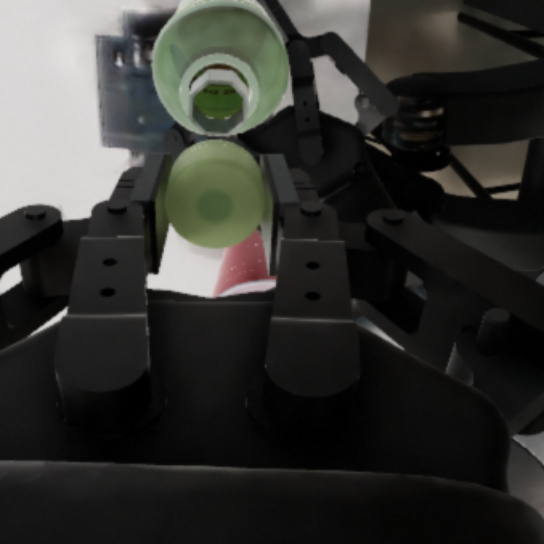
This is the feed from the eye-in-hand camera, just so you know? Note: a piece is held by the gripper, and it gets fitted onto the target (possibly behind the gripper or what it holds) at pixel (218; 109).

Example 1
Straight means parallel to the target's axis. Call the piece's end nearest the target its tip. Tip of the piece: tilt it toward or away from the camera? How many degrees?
Toward, 8°
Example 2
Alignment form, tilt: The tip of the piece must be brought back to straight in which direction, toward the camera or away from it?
The tip must be brought back 8° toward the camera.
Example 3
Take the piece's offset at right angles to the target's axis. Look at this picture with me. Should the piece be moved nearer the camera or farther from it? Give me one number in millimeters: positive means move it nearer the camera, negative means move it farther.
+11.5 mm
